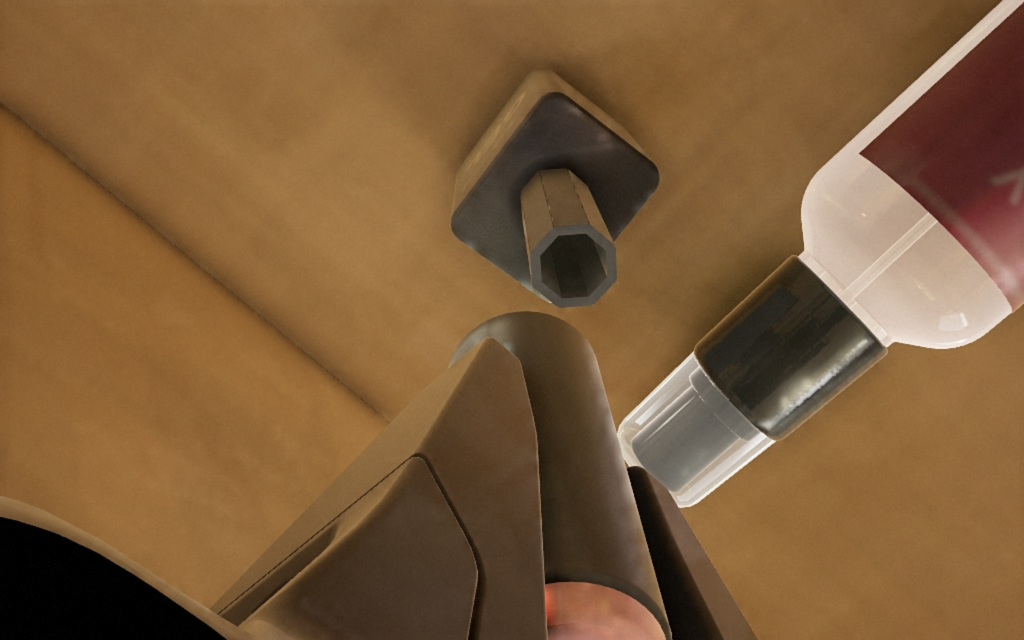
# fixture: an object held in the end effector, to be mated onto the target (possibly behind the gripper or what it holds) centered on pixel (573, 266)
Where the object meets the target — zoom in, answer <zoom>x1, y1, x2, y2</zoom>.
<zoom>330, 90, 880, 640</zoom>
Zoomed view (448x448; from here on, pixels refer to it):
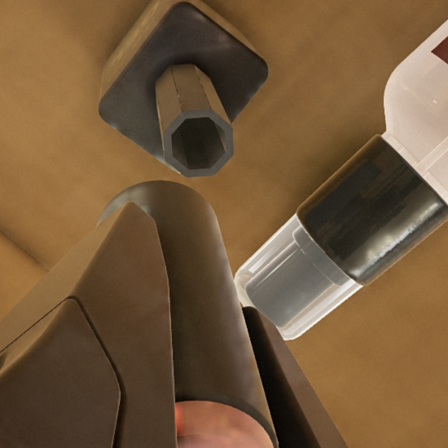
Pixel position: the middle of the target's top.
(198, 143)
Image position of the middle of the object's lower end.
(157, 236)
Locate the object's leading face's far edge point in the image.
(168, 288)
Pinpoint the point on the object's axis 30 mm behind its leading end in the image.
(176, 374)
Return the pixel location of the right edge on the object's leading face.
(218, 225)
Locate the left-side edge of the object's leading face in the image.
(96, 248)
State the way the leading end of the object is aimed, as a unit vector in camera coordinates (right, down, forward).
[-0.06, -0.42, 0.91]
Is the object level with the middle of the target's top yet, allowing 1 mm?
no
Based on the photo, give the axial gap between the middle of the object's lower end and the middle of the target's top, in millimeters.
31.6 mm
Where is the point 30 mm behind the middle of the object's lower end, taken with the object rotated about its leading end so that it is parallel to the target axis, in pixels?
(168, 353)
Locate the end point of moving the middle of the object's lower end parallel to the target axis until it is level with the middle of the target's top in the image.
(150, 164)
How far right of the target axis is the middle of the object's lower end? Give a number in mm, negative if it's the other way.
-8.8
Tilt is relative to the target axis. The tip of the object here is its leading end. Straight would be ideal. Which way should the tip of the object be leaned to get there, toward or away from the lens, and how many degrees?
Away from the lens, 5°
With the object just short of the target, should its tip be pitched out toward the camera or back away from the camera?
Back away from the camera
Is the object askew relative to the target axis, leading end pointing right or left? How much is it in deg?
left, 1°
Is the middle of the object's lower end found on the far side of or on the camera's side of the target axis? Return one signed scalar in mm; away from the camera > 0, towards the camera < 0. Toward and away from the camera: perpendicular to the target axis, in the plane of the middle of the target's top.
2.2
